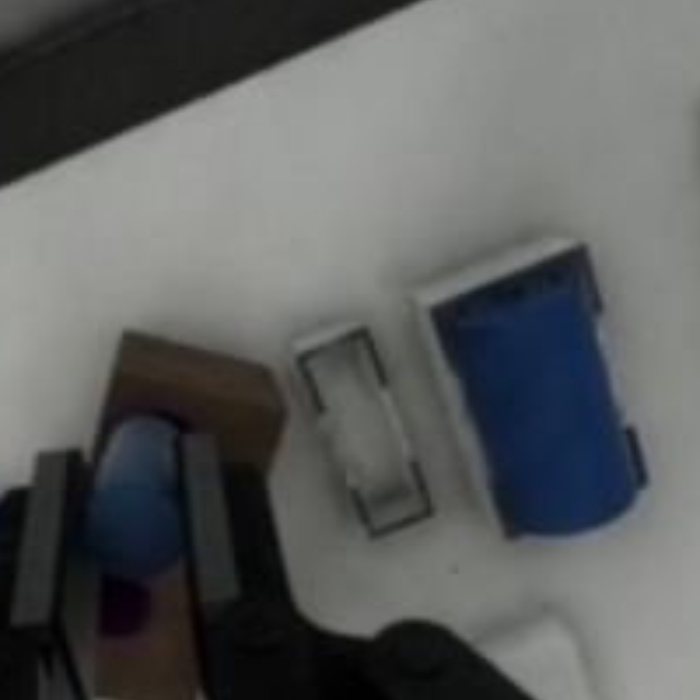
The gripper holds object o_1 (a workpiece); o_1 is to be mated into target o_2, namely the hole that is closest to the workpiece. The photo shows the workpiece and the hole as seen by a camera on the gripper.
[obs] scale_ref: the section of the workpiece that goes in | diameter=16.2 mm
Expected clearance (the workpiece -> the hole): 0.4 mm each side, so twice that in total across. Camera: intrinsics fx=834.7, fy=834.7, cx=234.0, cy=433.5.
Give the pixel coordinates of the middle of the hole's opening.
[158, 448]

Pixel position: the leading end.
[147, 452]

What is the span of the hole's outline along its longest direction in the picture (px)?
78 px

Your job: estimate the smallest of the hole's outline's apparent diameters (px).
73 px

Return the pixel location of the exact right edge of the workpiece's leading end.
[185, 455]

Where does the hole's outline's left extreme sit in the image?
[118, 445]

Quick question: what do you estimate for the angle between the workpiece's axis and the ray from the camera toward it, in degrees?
15 deg

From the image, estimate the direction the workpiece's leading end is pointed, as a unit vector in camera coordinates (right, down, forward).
[-0.06, -0.23, 0.97]

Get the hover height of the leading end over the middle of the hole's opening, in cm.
0.42 cm

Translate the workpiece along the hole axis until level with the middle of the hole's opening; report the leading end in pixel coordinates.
[147, 445]

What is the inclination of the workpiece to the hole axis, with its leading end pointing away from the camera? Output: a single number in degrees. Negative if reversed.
6

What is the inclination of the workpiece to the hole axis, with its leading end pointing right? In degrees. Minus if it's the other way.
1

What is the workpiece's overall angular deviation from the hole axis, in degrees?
6 deg
